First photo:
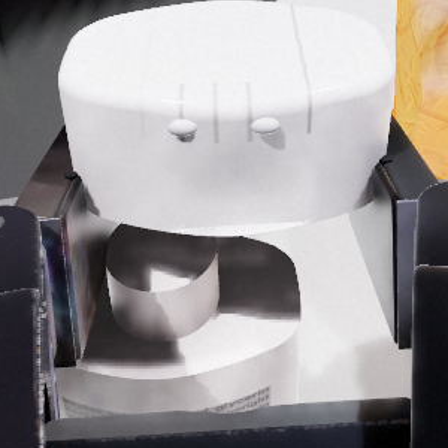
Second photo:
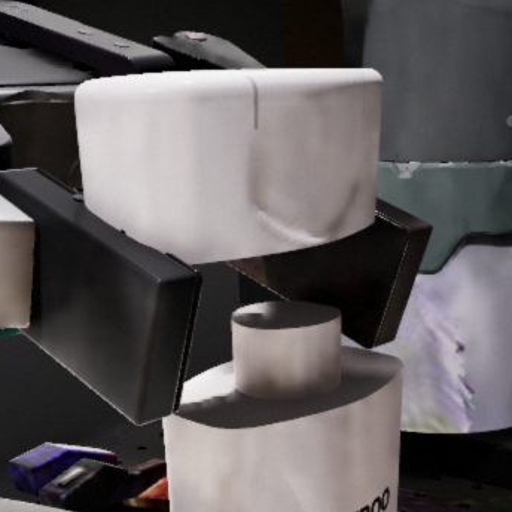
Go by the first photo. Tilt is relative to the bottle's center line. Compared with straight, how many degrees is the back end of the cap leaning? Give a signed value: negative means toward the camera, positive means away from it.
+2.5°
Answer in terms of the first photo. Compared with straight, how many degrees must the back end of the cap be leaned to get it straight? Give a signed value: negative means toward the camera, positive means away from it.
-2.5°
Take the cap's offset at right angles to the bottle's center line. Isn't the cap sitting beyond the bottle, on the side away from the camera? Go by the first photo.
Yes
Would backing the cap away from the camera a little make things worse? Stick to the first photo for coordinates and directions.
Yes
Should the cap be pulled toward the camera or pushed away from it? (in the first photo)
pulled
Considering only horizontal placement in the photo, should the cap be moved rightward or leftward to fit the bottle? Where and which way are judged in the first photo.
It should be moved leftward.
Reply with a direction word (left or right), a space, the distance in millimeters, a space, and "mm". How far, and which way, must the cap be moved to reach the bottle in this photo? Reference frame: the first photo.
left 11.8 mm
